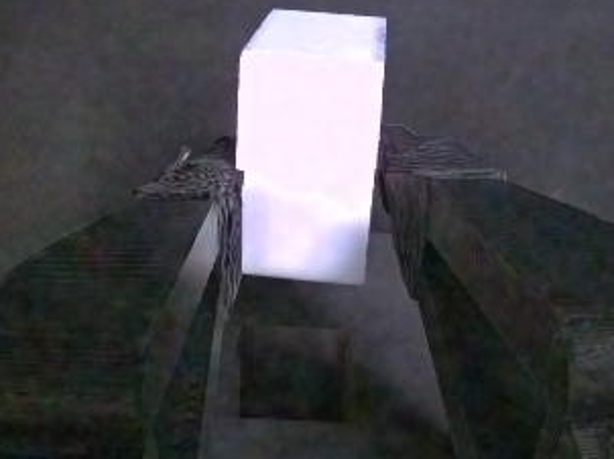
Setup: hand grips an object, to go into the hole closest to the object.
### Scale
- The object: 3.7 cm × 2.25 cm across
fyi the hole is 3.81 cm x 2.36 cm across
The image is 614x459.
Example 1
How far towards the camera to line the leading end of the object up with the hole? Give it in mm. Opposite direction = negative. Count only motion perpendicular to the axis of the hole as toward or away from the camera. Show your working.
Leading end at x=308, y=235, hole at x=293, y=369
Gap along the axis ≈ 27.7 mm
Pushed straight in, it lands at x=301, y=364
Its miss has a component of 4.7 px farther from the camera
Scale that way ≈ 2.39 px/mm
Offset = 4.7 / 2.39 = 2.0 mm
Answer: 2.0
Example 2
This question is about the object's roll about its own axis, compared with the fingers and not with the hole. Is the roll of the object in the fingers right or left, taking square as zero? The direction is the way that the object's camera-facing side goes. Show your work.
Across its leading end, its midline runs from x=250, y=229 to x=366, y=240
Square in the fingers, that would run from x=250, y=232 to x=366, y=236
So it's rolled about 8° left
Answer: Left
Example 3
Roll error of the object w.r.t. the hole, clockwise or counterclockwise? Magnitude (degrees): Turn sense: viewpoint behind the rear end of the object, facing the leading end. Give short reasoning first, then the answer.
Across its leading end, its midline runs from x=250, y=229 to x=366, y=240
Matched to the hole, that would run from x=250, y=231 to x=366, y=237
So it's rolled about 5° clockwise
Answer: Clockwise, 5 degrees
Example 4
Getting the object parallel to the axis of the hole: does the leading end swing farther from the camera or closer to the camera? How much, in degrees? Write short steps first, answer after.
If it were straight, the object would be seen about 71° from end-on
It's seen about 63° from end-on
Its rear end leans 71 - 63 = 8° closer to the camera, so its leading end points farther from the camera
Answer: Closer, 8 degrees
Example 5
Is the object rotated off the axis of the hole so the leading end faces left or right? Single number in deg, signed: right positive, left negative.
-1
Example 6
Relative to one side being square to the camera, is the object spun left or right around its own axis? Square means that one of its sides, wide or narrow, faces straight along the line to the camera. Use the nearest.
Left
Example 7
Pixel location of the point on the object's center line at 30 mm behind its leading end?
x=318, y=81
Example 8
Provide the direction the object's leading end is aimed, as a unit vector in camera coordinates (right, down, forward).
[-0.06, 0.97, 0.25]
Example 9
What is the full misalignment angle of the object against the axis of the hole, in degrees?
8 degrees
